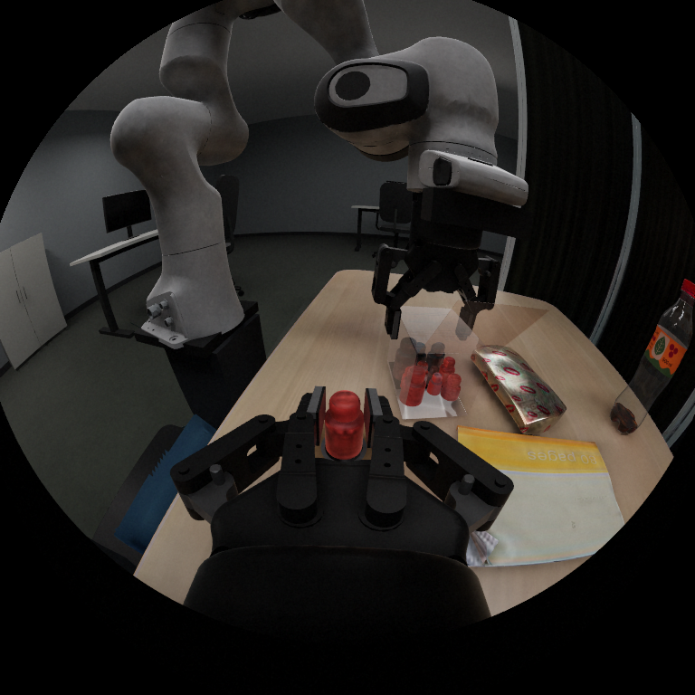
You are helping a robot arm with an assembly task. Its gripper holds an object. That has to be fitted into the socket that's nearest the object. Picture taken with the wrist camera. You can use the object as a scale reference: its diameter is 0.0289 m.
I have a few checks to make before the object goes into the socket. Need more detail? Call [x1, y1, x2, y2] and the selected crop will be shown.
[270, 380, 400, 510]
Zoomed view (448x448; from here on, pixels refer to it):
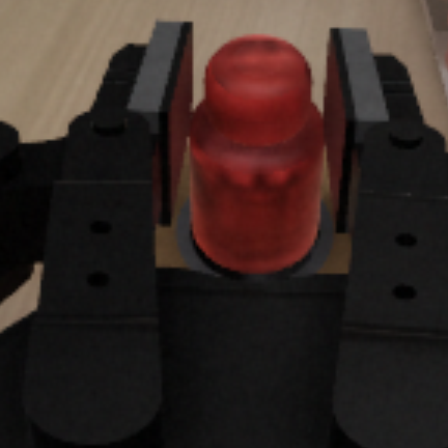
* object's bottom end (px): (255, 223)
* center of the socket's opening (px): (254, 229)
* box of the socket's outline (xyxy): [190, 179, 319, 283]
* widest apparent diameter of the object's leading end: 126 px
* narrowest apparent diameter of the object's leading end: 100 px
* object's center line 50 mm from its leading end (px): (258, 71)
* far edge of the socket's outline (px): (256, 179)
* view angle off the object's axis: 35°
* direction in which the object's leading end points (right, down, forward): [-0.02, 0.84, 0.54]
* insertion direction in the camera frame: [-0.03, 0.84, 0.55]
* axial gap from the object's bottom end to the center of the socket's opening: 7.9 mm
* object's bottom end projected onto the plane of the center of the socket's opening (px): (254, 241)

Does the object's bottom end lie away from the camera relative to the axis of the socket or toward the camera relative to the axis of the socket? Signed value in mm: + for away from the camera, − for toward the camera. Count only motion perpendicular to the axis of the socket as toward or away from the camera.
-3.5

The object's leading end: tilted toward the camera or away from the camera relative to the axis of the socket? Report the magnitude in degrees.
0°

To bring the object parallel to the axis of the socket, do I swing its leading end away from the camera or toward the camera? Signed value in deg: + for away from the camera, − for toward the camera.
0
